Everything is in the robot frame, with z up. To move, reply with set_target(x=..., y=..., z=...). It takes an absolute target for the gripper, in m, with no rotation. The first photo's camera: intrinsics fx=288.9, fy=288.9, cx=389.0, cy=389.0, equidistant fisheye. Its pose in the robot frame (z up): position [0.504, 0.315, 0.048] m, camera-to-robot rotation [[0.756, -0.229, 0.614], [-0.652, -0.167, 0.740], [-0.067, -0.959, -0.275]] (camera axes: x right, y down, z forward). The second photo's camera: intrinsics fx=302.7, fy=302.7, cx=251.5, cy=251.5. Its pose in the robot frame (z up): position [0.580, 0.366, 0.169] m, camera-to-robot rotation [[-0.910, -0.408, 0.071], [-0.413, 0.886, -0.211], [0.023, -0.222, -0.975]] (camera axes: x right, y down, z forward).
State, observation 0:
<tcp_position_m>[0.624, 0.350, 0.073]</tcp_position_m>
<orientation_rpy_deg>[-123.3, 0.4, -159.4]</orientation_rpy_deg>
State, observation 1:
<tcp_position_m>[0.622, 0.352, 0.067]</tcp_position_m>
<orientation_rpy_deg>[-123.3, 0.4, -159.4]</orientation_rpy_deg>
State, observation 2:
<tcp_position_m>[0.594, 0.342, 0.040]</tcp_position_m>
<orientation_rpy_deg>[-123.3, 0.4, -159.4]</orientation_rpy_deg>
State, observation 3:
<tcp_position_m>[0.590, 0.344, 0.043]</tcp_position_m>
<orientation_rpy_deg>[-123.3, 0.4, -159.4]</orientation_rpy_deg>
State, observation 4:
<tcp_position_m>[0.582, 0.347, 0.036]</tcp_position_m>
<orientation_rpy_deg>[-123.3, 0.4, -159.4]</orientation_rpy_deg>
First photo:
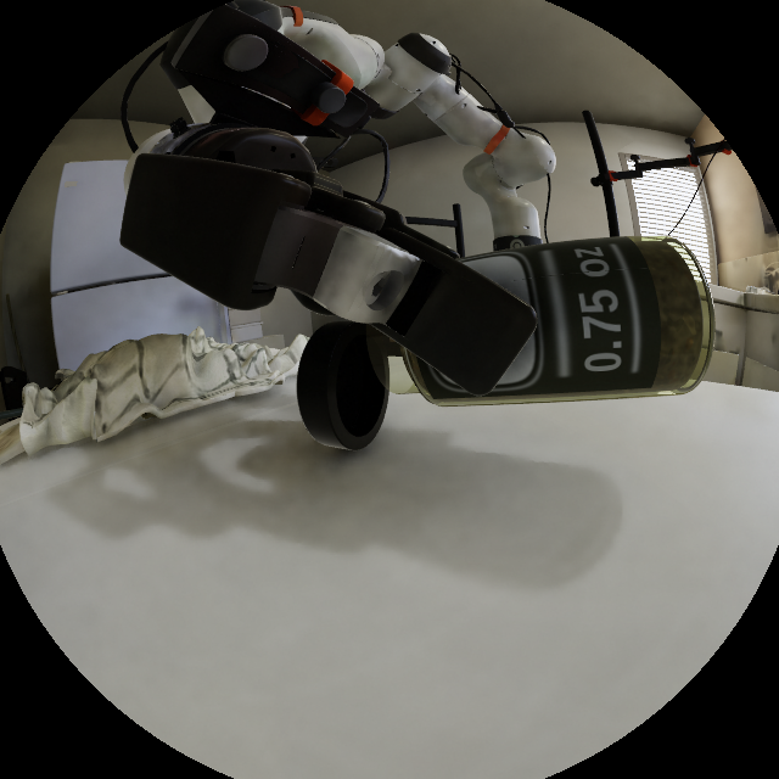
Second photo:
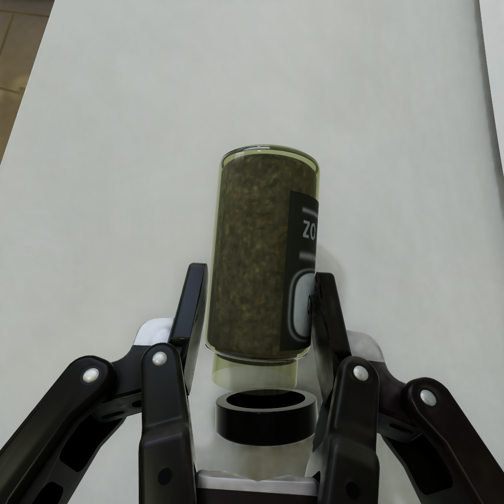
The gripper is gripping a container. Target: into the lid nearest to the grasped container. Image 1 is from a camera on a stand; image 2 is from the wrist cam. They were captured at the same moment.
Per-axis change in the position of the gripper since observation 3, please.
[-0.008, 0.003, -0.007]
